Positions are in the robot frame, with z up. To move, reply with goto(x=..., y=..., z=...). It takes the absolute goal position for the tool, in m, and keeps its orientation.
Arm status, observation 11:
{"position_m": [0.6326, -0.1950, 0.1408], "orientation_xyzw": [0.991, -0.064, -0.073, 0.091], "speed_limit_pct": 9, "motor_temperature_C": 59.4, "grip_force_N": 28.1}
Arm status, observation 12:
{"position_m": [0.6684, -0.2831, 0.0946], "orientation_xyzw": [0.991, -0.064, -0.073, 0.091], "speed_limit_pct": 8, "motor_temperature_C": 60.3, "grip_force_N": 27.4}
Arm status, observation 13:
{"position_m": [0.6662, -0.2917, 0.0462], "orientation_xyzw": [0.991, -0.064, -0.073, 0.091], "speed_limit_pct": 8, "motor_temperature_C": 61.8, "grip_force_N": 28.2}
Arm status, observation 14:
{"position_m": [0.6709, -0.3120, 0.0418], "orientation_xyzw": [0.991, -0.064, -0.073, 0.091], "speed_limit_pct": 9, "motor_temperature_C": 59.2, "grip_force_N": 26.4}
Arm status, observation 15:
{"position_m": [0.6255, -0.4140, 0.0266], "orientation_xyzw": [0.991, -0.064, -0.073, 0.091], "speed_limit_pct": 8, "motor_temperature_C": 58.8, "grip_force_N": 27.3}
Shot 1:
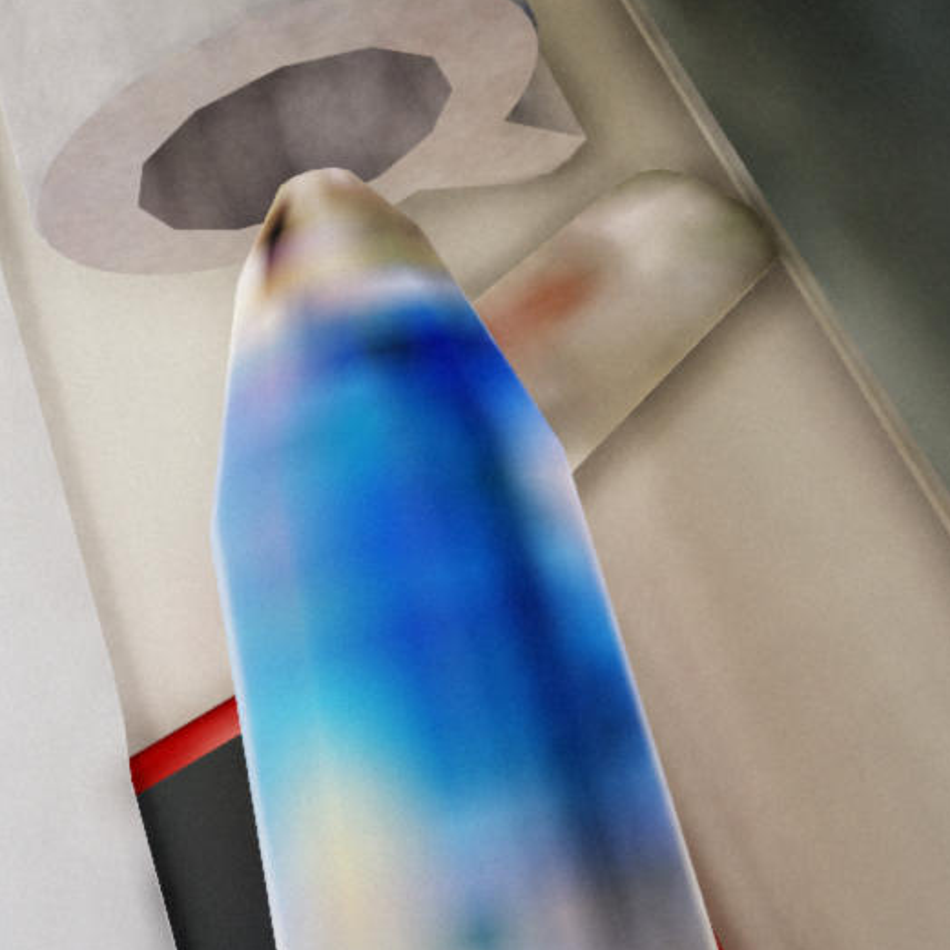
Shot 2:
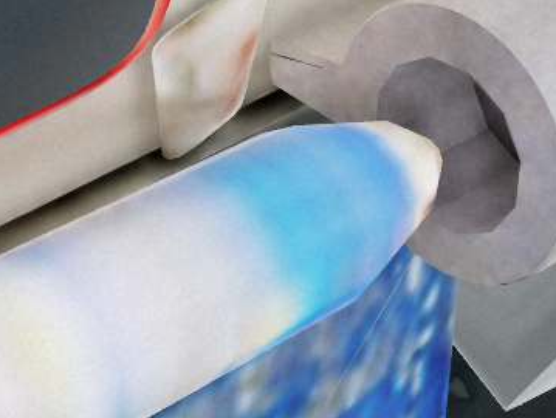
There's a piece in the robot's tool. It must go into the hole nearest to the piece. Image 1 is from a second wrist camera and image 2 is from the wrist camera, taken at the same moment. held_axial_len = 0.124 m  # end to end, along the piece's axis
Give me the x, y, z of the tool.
[0.6255, -0.4140, 0.0266]
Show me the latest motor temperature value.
58.8 C
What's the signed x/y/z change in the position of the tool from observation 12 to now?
[-0.0429, -0.1309, -0.0680]
